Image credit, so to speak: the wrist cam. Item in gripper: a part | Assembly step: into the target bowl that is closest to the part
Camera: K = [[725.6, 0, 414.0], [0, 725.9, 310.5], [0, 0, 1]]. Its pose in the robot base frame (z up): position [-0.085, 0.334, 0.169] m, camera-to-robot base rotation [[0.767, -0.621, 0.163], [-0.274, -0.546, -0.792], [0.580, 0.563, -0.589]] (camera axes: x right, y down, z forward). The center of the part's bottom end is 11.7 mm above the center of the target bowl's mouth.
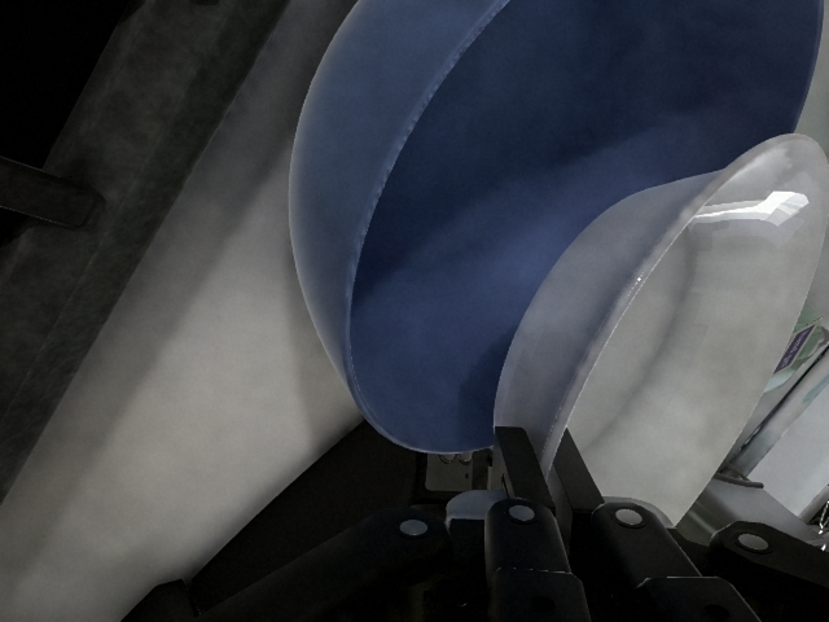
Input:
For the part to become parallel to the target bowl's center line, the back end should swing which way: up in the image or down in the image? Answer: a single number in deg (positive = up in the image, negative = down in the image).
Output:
-10

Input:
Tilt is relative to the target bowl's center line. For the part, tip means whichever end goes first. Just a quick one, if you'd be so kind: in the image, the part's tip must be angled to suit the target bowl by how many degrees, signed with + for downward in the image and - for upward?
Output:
-10°

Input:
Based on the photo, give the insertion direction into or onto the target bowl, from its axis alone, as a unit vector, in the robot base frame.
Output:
[0.00, 0.00, -1.00]

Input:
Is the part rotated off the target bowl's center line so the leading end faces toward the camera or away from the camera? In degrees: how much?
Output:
toward, 1°

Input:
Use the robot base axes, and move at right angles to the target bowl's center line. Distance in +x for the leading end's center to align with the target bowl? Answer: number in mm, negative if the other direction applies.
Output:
+19

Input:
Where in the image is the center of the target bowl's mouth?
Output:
(604, 222)

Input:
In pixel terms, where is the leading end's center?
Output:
(592, 337)

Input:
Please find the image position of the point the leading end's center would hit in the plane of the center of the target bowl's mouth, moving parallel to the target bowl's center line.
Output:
(564, 315)

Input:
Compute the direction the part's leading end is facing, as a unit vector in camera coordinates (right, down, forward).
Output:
[-0.68, -0.42, 0.60]

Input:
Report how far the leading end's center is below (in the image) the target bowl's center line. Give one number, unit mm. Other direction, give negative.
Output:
+28

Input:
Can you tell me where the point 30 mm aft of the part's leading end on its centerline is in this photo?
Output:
(685, 387)

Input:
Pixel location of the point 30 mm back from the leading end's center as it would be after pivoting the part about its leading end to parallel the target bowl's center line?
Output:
(674, 403)

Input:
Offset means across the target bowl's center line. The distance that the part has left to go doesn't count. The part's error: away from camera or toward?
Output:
Away from the camera.

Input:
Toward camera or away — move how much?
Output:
15 mm toward the camera.
